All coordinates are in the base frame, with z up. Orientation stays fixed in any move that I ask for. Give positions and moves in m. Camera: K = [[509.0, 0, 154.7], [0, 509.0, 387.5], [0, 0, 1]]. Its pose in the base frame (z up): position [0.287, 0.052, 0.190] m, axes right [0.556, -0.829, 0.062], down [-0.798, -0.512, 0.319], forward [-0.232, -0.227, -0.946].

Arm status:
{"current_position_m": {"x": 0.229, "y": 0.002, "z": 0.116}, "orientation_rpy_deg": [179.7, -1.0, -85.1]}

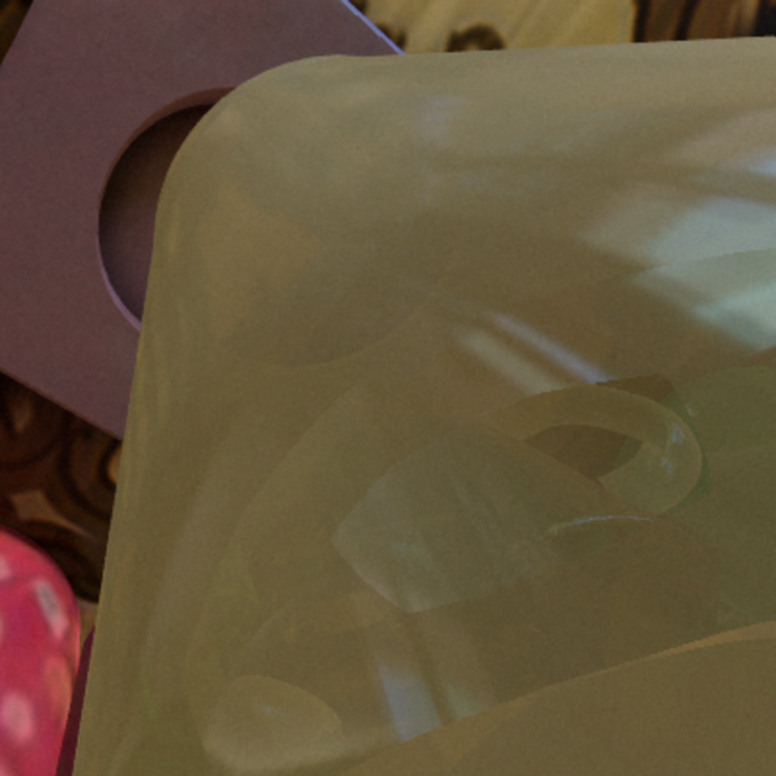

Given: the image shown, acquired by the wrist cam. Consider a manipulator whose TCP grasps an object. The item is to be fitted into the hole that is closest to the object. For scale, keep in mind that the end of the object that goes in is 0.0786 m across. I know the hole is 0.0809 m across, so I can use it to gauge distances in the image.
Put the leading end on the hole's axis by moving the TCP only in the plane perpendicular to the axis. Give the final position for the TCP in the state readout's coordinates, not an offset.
{"x": 0.220, "y": 0.014, "z": 0.116}
